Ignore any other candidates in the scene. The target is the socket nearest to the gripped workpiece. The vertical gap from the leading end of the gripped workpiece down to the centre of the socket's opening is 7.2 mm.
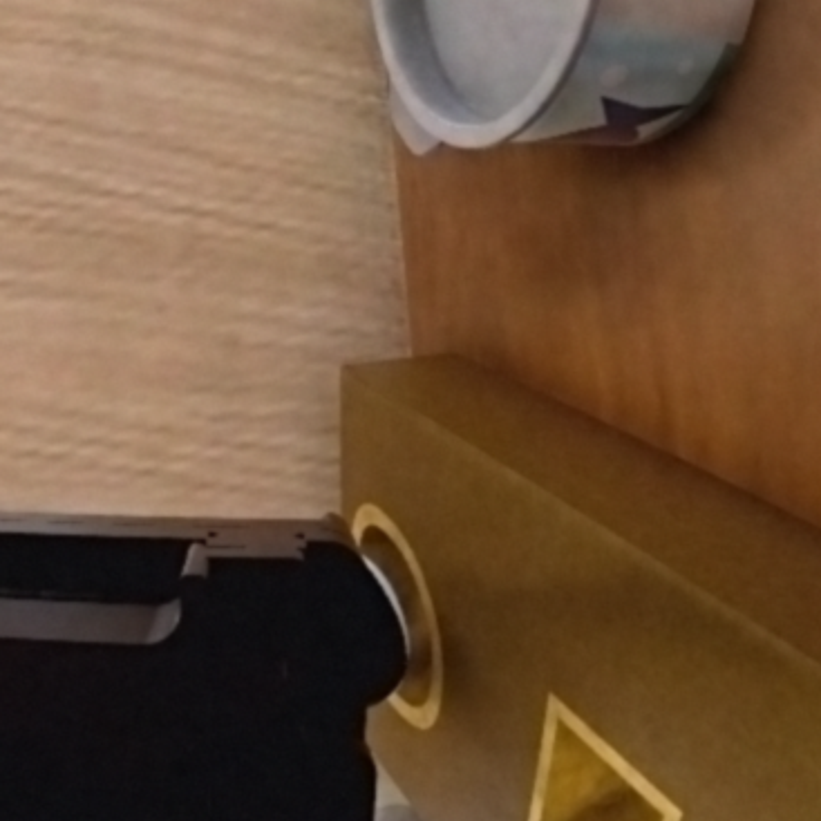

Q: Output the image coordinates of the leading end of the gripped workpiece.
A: (361,621)
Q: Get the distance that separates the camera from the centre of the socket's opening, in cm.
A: 19.3 cm
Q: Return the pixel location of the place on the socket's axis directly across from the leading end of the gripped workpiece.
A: (362,623)
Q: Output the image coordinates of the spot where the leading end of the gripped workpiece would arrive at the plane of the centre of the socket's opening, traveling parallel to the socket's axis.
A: (392,614)
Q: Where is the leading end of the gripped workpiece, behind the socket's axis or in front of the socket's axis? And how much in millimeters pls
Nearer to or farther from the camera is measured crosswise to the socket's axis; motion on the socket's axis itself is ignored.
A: Behind, 0.2 mm
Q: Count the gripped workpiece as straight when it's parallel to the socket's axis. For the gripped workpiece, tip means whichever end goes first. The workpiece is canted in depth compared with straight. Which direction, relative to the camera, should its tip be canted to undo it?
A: Toward the camera
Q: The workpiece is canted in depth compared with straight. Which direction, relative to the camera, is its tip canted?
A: Away from the camera
